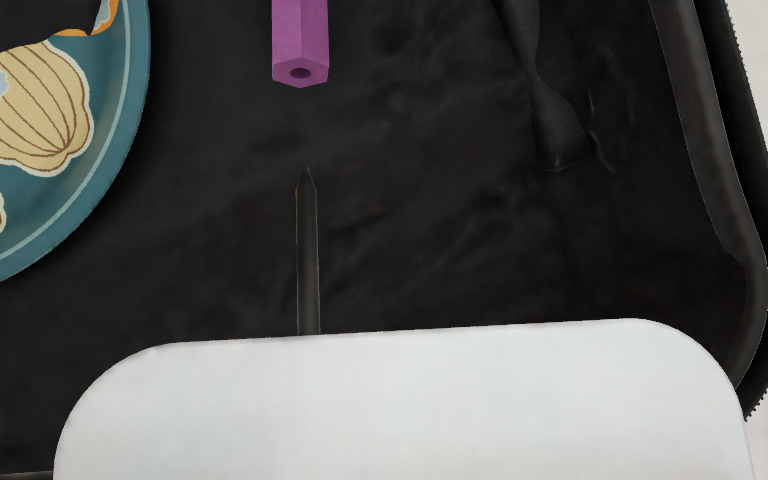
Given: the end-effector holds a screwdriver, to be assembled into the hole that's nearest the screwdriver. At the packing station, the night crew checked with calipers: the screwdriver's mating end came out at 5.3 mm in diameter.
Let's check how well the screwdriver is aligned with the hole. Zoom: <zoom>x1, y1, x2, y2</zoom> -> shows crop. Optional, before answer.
<zoom>160, 0, 450, 290</zoom>
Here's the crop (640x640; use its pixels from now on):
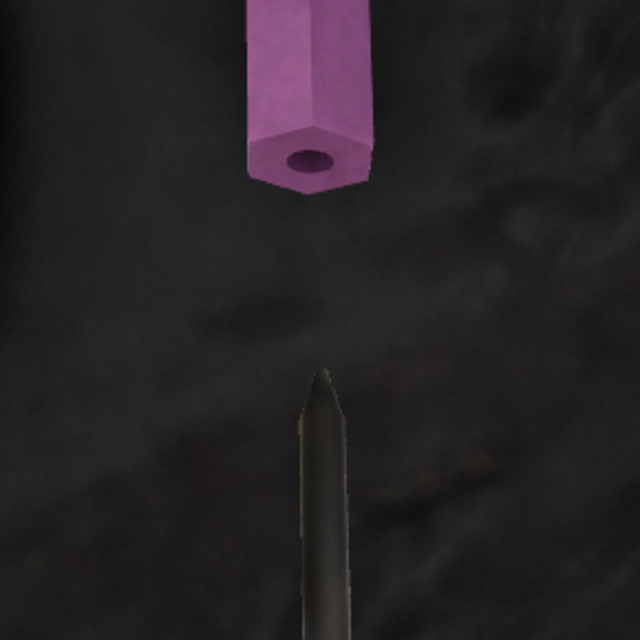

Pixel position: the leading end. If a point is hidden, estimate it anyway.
[321, 371]

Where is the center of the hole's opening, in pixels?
[310, 161]

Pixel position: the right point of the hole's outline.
[333, 162]

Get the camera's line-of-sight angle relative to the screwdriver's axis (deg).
59 degrees

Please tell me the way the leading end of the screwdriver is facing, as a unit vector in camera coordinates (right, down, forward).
[-0.07, -0.91, 0.42]

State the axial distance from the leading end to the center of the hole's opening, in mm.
32.4 mm

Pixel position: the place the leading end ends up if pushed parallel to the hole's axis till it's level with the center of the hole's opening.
[315, 130]

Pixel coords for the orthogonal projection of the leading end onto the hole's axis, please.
[315, 393]

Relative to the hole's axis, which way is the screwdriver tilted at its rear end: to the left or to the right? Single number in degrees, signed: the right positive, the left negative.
0

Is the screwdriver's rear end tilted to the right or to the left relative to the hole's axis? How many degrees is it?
0 degrees

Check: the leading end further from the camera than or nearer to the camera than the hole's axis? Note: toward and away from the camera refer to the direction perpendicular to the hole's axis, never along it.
Nearer

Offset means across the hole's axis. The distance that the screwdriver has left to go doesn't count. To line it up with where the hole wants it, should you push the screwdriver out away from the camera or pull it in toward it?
Push out

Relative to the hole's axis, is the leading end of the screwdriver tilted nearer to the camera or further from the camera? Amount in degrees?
Further, 11 degrees

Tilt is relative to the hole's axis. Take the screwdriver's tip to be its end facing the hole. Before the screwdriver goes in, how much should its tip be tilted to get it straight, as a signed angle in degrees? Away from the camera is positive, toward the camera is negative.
-11°

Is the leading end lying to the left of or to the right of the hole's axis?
Right

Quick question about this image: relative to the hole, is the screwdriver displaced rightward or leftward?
It's displaced rightward.
